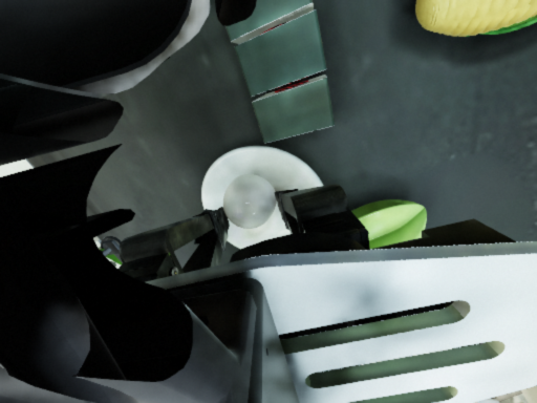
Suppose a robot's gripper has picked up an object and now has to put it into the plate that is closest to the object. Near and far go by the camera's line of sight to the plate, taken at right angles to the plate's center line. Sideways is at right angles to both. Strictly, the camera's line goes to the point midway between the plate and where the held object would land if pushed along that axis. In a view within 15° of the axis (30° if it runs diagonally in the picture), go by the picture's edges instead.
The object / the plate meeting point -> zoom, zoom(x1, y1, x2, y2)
zoom(110, 60, 390, 340)
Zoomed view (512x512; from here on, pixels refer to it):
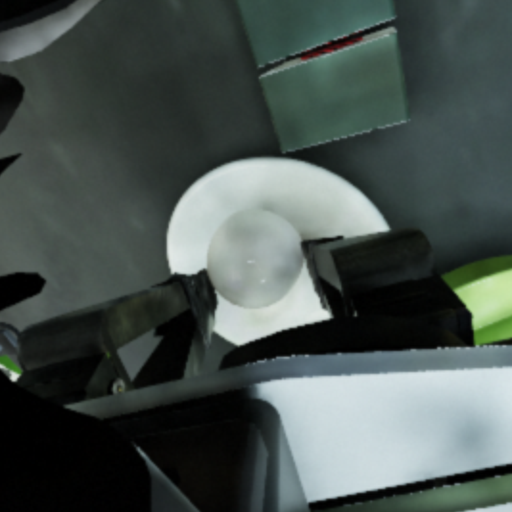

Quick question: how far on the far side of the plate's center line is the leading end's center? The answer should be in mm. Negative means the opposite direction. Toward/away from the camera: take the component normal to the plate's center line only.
-8.2

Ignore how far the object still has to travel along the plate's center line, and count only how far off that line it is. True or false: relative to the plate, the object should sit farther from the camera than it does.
True

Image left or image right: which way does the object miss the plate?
Image left

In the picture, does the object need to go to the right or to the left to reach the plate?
It needs to go to the right.

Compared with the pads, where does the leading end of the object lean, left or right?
Right

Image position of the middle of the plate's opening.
[276, 274]

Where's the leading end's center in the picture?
[259, 250]

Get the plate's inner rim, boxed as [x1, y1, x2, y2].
[176, 175, 384, 353]

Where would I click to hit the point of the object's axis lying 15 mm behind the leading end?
[249, 270]

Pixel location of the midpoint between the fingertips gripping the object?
[259, 263]

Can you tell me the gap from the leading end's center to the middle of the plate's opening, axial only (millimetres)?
1.5 mm

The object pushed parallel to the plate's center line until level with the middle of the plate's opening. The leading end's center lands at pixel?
[259, 249]

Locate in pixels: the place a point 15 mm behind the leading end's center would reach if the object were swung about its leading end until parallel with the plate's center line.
[248, 270]

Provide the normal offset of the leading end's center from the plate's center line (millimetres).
13.4 mm
